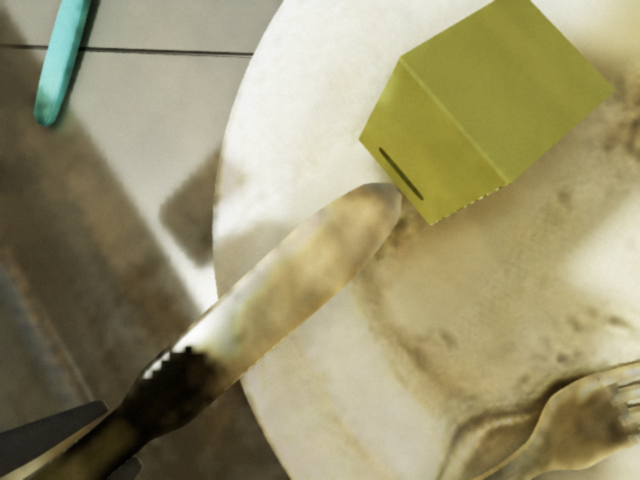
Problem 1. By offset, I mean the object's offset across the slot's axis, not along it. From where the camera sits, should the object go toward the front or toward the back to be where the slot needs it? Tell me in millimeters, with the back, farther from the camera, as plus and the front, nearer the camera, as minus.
+10.5 mm

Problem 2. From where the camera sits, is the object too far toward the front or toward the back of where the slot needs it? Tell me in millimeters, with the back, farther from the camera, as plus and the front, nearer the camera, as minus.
-10.5 mm

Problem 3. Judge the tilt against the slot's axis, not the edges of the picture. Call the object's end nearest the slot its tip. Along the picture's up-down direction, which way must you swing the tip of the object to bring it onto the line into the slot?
Downward

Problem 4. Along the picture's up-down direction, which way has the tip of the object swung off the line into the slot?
Upward

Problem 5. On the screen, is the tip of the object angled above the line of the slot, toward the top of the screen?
Yes

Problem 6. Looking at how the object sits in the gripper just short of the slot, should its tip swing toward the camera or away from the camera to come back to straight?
Its tip should swing 21° away from the camera.
